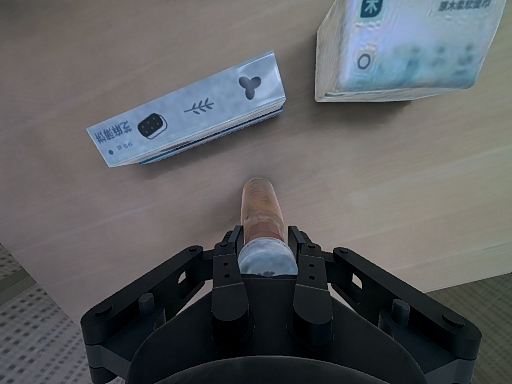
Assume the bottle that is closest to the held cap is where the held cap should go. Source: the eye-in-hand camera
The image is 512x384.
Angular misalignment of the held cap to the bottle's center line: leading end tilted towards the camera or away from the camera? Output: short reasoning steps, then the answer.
If it were straight, the held cap would be seen about 41° from end-on
It's seen about 33° from end-on
Its rear end leans 41 - 33 = 8° towards the camera, so its leading end points away from the camera
=> away
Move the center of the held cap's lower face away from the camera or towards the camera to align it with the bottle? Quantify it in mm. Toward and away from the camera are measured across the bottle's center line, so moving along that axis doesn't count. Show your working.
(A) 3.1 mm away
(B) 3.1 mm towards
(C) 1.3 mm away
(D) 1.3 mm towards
Leading end at (266, 263), bottle at (264, 248)
Gap along the axis ≈ 21.5 mm
Pushed straight on, it lands at (264, 245)
Its miss has a component of 3.2 px towards the camera
Scale that way ≈ 1.02 px/mm
Offset = 3.2 / 1.02 = 3.1 mm
=> A
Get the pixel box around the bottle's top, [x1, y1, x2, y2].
[244, 230, 285, 265]
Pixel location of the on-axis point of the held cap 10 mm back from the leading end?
(266, 272)
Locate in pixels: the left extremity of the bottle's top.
(244, 249)
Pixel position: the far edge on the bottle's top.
(266, 265)
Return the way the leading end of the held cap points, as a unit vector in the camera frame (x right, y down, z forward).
[0.02, -0.16, 0.99]
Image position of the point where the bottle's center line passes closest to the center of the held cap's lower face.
(266, 267)
